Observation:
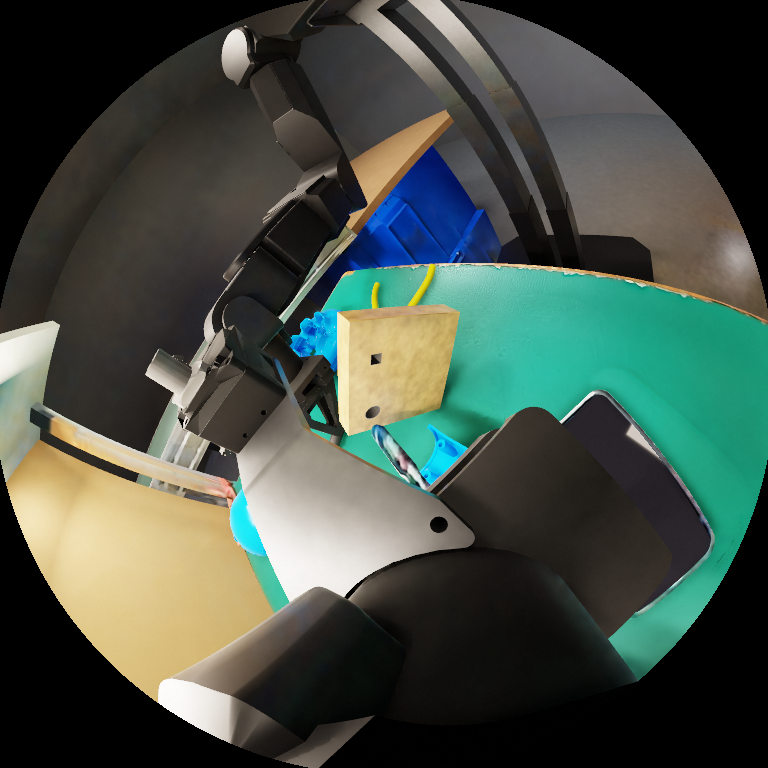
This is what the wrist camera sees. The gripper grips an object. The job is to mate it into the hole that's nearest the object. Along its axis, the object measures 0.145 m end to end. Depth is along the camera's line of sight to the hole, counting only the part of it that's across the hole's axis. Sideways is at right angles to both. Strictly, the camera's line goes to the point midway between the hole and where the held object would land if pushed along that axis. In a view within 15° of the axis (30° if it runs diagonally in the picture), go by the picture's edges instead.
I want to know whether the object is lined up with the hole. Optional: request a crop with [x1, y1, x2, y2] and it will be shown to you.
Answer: [330, 390, 430, 490]
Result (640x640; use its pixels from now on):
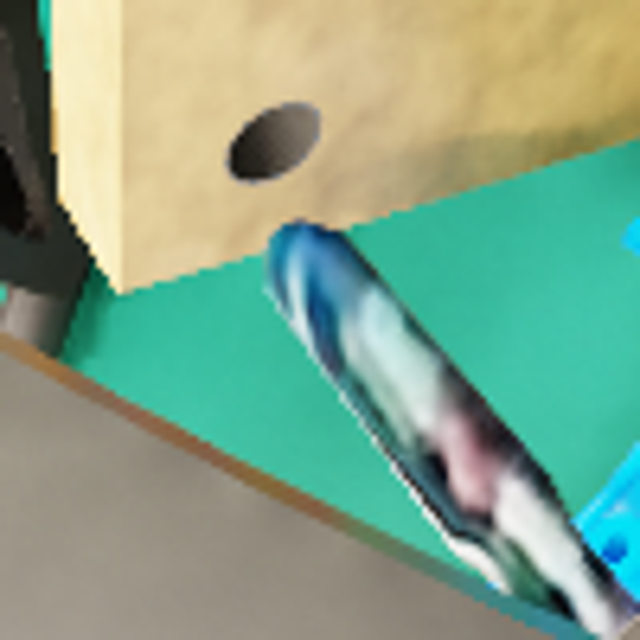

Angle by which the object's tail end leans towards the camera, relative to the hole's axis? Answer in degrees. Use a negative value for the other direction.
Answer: 0

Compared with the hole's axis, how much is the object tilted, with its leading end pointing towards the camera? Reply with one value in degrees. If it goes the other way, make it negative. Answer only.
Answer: 0

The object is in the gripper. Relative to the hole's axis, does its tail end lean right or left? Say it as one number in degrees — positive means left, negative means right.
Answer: -1

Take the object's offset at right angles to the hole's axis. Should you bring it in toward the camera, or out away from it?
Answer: In toward the camera

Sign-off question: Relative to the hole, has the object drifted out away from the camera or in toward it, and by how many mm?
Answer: Out away from the camera, 3.7 mm
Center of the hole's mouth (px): (274, 143)
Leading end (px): (286, 236)
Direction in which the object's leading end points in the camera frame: [-0.48, -0.48, 0.73]
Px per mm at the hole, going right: 7.8
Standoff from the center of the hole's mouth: 10.7 mm
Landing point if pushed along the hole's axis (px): (249, 186)
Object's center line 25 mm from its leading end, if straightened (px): (383, 366)
